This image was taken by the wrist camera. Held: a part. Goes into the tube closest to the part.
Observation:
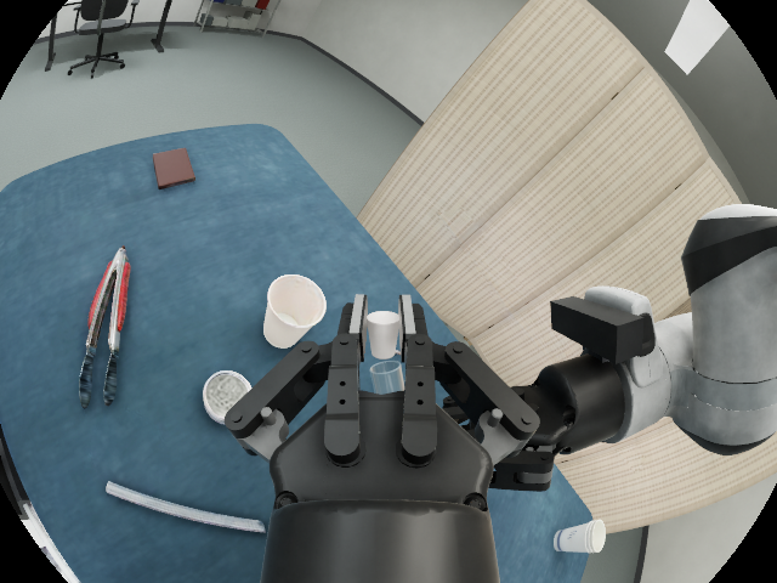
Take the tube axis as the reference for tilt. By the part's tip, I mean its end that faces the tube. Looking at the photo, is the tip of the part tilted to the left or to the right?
To the left.

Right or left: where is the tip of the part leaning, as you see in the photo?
left

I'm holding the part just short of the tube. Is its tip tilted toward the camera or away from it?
Away from the camera.
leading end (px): [383, 353]
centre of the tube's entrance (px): [385, 366]
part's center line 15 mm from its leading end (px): [383, 333]
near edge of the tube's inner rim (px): [386, 371]
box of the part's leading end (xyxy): [371, 348, 395, 359]
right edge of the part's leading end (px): [395, 353]
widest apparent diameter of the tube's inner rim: 28 px
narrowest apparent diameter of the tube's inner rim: 10 px
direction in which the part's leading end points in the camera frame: [-0.01, 0.95, 0.30]
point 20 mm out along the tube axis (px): [379, 337]

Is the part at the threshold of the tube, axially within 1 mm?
no
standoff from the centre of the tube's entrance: 8.9 mm
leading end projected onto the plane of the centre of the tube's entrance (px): [385, 366]
